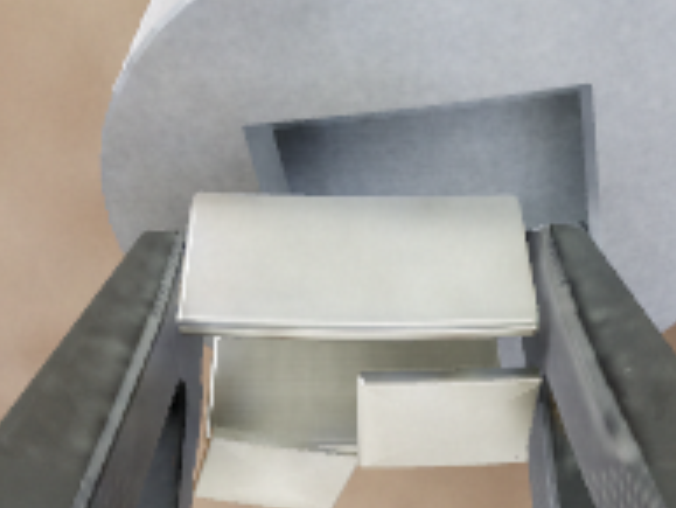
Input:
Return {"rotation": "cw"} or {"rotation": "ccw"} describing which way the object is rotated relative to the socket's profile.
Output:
{"rotation": "cw"}

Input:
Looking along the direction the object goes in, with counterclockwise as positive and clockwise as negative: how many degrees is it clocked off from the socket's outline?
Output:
-10.2°

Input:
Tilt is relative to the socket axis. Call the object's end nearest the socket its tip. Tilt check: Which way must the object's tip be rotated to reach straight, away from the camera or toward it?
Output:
The tip must be rotated 8.4° away from the camera.

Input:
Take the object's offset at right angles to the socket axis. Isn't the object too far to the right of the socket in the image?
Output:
No

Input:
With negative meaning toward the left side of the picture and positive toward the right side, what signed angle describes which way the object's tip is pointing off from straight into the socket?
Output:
-1.9°

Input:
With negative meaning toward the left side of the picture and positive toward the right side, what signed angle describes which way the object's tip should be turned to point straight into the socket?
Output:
+1.9°

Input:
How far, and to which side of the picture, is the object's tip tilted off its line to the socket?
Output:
1.9° to the left
